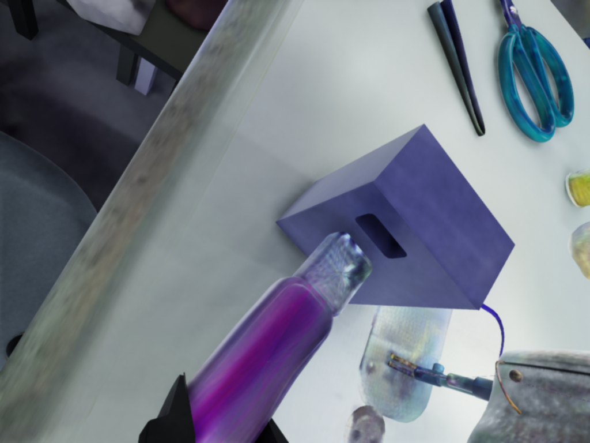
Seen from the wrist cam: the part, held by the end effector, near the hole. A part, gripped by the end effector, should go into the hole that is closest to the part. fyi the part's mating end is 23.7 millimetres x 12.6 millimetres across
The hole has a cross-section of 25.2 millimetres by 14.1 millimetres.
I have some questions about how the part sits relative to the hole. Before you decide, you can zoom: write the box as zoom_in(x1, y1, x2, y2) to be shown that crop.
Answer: zoom_in(180, 180, 430, 430)
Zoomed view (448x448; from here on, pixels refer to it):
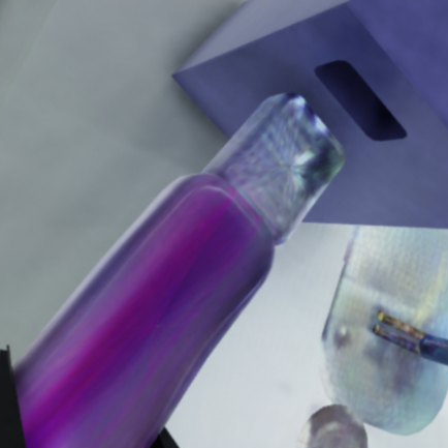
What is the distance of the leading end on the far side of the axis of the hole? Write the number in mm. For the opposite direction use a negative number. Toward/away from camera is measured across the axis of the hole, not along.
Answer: 9.1
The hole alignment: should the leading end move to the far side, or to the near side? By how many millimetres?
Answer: Near side, 9.1 mm
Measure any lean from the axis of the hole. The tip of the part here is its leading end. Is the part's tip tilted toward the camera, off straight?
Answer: No.
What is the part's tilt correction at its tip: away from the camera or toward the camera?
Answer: The tip needs 4° toward the camera.
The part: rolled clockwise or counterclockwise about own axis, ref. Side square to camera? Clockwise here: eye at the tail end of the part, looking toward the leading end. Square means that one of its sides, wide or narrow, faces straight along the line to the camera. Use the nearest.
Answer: Clockwise
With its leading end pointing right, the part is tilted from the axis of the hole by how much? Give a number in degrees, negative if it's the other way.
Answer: -1
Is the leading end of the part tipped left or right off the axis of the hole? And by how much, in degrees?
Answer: Left, 1°
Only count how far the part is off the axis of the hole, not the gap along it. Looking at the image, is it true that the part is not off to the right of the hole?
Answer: Yes
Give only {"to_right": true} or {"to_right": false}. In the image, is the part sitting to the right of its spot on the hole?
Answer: {"to_right": false}
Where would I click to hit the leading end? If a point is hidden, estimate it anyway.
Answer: [310, 122]
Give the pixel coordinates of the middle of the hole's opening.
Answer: [359, 102]
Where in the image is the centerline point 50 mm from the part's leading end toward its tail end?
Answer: [187, 279]
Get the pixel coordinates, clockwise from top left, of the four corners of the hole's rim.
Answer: [310, 68], [345, 57], [411, 137], [372, 142]
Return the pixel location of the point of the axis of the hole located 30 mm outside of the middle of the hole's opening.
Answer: [288, 193]
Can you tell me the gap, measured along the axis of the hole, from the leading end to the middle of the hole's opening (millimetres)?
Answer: 7.8 mm
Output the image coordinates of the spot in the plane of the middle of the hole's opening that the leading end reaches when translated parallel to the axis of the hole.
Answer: [327, 101]
